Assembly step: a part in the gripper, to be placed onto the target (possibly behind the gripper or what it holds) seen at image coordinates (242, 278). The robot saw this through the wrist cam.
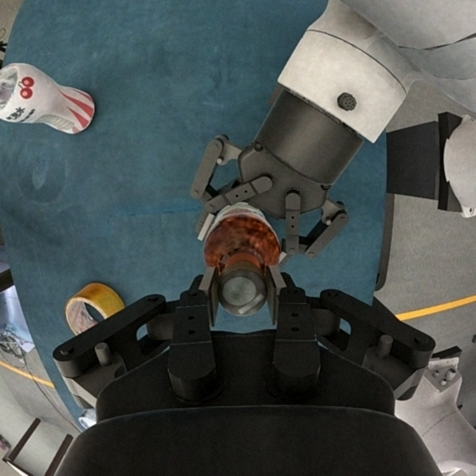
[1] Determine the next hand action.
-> Swing the part's back end 5 deg further from the camera, pivoting on its leading end. Shift the part 2.5 mm nearer to the camera. Then push it straight on.
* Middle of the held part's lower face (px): (242, 284)
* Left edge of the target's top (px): (223, 279)
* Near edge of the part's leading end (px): (241, 260)
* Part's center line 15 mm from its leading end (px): (242, 292)
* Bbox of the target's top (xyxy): [223, 260, 262, 295]
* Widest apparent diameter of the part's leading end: 48 px
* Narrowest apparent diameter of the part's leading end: 45 px
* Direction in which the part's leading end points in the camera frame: [0.00, -0.14, 0.99]
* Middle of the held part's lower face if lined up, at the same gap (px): (242, 280)
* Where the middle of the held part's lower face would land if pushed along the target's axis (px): (242, 281)
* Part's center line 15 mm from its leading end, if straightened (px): (242, 294)
